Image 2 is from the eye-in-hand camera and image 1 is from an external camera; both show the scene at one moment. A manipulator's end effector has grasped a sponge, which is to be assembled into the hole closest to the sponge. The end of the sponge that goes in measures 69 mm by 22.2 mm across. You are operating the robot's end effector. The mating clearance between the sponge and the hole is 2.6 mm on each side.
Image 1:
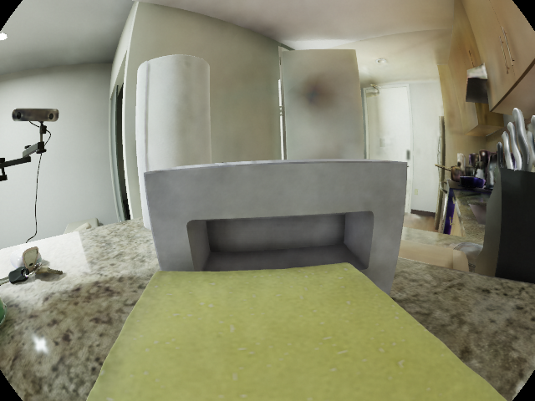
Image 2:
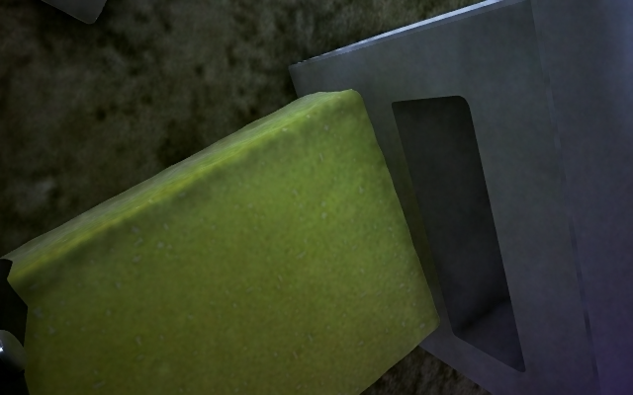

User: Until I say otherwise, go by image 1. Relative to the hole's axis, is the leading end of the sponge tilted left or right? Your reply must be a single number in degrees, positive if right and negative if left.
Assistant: -6.8
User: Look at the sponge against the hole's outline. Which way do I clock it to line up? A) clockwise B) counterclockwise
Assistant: B
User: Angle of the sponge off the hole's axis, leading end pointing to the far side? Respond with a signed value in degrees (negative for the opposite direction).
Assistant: 1.0
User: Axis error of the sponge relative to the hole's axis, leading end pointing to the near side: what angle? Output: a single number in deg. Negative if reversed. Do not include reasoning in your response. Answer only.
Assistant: -1.0
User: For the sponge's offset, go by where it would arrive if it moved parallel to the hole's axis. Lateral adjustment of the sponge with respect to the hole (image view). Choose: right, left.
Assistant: Right
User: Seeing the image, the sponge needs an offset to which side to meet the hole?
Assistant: The right
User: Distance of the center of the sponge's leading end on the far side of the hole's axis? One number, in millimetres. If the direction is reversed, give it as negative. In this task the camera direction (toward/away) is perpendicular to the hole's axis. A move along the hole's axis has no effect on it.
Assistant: 9.8
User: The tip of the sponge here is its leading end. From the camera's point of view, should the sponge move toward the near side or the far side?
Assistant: Toward the near side.
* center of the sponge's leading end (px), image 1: (255, 294)
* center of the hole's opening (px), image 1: (285, 249)
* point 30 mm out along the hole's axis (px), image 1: (300, 296)
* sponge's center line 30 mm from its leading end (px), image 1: (271, 360)
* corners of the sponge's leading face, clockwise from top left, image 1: (155, 268), (347, 258), (339, 305), (166, 318)
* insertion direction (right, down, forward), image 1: [-0.05, -0.20, 0.98]
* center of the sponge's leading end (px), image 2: (382, 209)
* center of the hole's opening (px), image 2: (458, 237)
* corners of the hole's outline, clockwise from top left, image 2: (390, 101), (466, 94), (529, 377), (453, 334)
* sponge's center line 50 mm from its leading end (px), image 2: (216, 324)
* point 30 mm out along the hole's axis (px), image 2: (364, 293)
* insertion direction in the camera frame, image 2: [0.84, -0.40, 0.36]
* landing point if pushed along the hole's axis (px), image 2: (420, 189)
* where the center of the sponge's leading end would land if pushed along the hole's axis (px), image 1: (255, 275)
